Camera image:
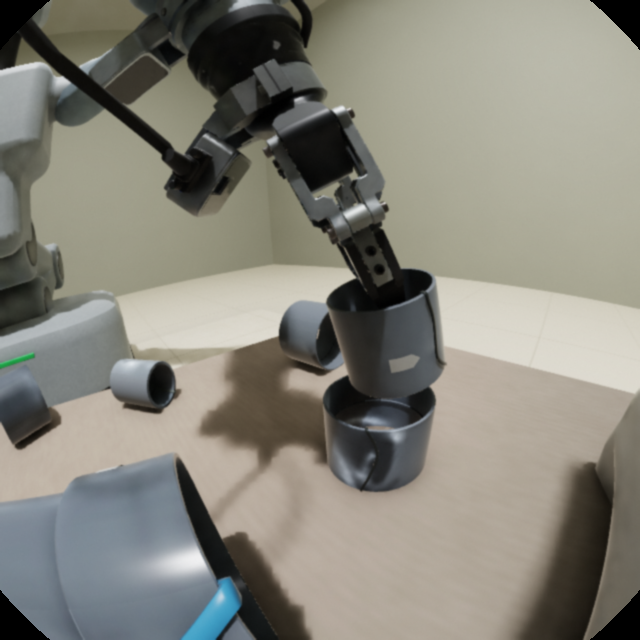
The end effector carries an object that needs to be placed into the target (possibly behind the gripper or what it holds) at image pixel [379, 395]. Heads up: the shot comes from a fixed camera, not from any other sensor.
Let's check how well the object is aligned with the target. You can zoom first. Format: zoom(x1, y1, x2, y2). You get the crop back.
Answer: zoom(250, 190, 520, 460)
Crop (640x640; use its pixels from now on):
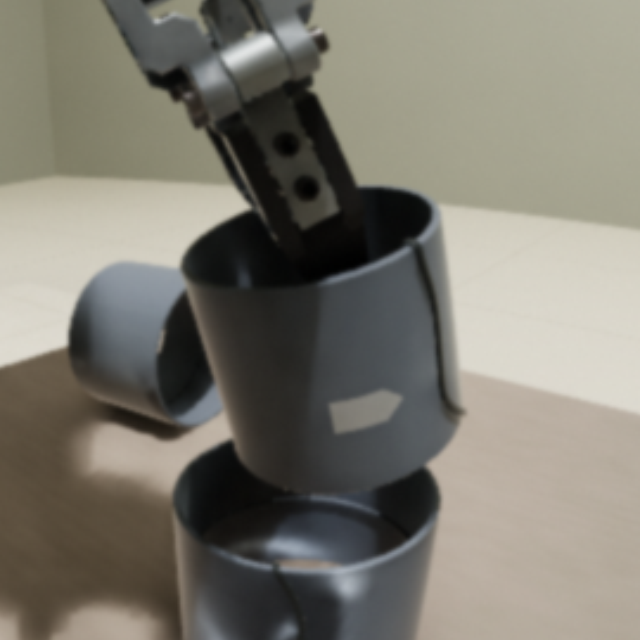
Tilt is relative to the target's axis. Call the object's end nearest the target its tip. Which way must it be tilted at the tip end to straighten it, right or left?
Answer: left
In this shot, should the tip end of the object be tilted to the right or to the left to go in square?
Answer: It should be tilted to the left.
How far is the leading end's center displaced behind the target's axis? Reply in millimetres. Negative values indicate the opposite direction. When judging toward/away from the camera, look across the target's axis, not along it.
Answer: -8.9
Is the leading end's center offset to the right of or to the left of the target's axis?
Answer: Right
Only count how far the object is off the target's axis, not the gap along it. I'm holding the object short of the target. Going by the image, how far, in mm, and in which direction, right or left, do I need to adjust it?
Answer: 12.8 mm, left
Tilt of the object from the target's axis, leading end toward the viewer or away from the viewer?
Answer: Away
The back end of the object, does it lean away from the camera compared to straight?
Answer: No
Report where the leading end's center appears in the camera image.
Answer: [350, 419]
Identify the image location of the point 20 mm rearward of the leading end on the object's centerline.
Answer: [339, 363]
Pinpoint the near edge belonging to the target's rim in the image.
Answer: [298, 569]
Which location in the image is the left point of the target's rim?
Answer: [180, 481]
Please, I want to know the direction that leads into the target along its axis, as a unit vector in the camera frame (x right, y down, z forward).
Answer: [0.07, 0.95, 0.29]
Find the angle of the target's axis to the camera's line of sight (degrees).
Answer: 58
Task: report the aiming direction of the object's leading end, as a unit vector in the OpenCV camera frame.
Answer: [0.29, 0.88, 0.38]
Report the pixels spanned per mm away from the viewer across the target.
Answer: 1.6
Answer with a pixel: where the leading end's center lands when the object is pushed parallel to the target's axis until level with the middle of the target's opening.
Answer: [345, 503]
